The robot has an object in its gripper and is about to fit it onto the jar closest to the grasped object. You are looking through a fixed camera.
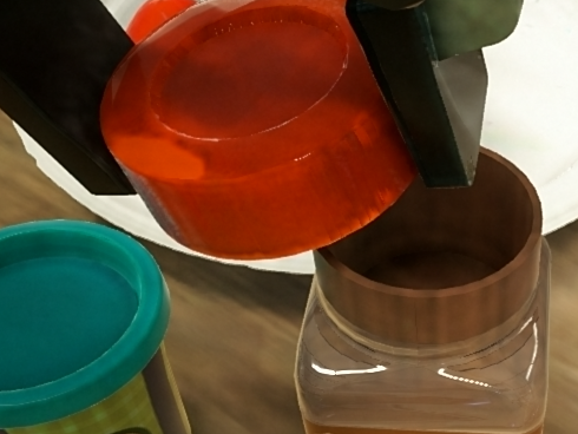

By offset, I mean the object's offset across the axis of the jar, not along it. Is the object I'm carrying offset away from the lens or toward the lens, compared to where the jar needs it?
It's offset away from the lens.
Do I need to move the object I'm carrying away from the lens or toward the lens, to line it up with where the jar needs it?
I need to move it toward the lens.
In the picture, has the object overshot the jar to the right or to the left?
It has overshot to the left.
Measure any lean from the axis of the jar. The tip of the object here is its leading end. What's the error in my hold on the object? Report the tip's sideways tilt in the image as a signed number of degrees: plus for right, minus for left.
13°
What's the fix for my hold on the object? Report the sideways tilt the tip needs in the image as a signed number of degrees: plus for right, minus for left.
-13°
